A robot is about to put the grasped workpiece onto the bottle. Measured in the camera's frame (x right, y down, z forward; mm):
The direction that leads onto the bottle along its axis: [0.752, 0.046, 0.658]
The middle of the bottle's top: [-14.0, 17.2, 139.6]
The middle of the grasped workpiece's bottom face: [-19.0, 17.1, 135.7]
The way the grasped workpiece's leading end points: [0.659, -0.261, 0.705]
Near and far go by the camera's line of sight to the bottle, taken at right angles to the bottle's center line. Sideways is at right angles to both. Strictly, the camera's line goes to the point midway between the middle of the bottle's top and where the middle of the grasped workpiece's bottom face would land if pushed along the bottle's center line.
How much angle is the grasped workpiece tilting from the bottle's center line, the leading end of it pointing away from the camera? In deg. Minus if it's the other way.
4

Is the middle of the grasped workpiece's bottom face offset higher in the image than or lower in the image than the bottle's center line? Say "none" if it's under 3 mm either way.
none

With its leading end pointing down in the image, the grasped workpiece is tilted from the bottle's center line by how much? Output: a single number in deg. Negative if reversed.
-18
